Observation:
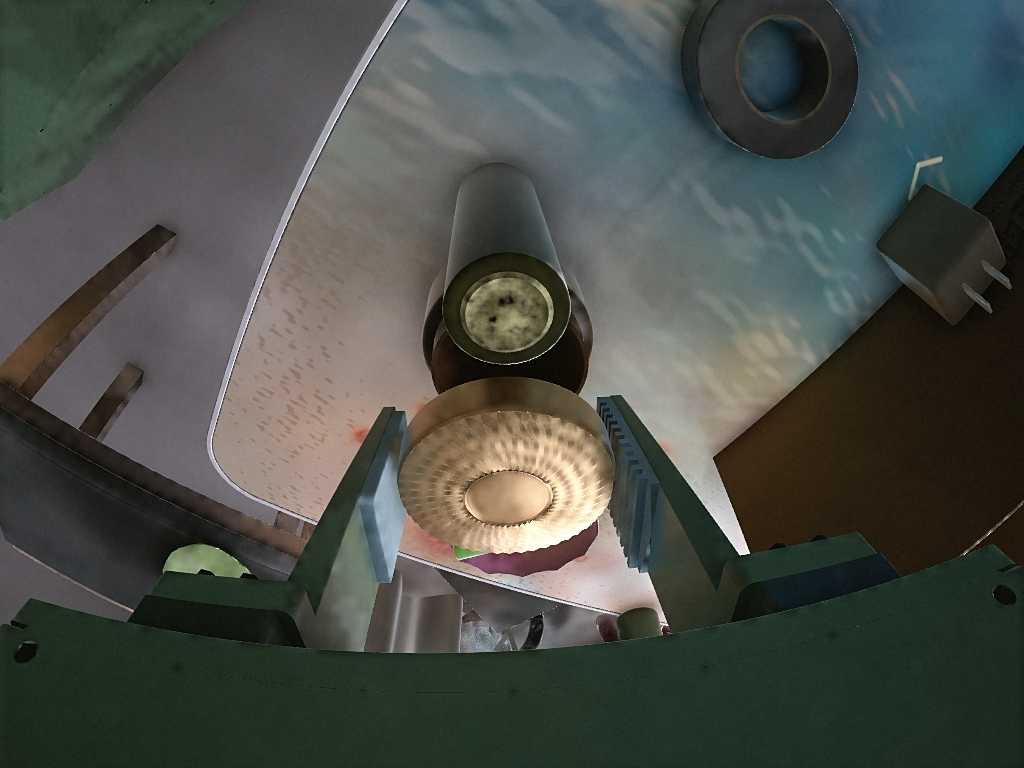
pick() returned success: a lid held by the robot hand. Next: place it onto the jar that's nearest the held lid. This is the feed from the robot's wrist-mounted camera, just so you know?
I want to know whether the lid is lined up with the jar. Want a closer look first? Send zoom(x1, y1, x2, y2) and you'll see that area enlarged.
zoom(320, 230, 630, 540)
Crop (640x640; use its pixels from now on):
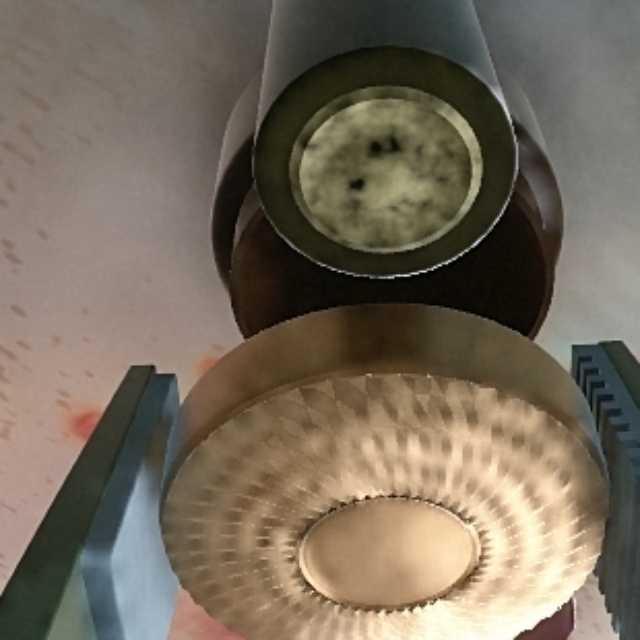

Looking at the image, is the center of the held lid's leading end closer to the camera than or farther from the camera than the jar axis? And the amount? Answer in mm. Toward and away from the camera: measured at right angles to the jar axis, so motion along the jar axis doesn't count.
8.1 mm farther

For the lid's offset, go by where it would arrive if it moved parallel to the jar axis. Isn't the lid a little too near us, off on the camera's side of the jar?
No

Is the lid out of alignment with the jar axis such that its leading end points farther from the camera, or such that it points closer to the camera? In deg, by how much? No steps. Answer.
0°

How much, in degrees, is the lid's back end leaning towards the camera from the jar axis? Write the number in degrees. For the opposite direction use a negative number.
0
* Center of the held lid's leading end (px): (383, 473)
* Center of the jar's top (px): (392, 291)
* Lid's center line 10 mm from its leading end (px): (386, 532)
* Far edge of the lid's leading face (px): (394, 601)
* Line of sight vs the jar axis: 37°
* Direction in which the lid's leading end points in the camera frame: [-0.05, -0.61, 0.79]
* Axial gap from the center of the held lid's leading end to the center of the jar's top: 27.5 mm
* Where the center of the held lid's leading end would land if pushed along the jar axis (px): (375, 337)
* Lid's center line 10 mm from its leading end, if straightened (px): (387, 532)
